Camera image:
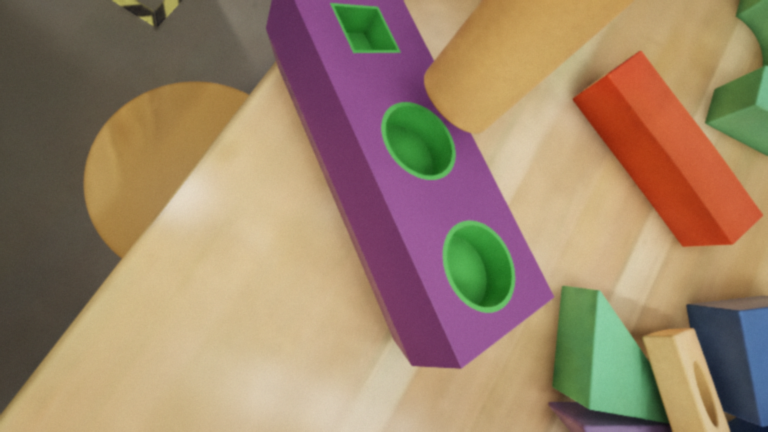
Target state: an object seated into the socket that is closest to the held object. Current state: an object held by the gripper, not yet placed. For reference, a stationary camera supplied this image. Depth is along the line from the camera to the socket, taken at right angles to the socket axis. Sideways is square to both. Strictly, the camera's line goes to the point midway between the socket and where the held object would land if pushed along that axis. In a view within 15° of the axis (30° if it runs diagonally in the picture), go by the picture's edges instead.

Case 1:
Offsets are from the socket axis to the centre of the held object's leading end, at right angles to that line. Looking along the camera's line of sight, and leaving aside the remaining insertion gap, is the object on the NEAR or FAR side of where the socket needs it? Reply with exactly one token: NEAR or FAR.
FAR
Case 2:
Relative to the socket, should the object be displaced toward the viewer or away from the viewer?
Toward the viewer
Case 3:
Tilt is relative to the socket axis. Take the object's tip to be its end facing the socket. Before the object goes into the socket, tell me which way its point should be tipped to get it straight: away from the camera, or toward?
Away
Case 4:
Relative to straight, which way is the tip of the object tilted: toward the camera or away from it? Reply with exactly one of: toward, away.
toward
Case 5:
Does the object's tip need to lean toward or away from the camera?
It needs to lean away from the camera.
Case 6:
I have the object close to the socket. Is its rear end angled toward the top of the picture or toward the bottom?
Top
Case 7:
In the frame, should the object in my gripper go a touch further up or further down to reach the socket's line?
down
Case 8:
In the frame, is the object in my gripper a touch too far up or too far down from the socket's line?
up
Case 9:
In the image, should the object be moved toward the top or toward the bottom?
Bottom
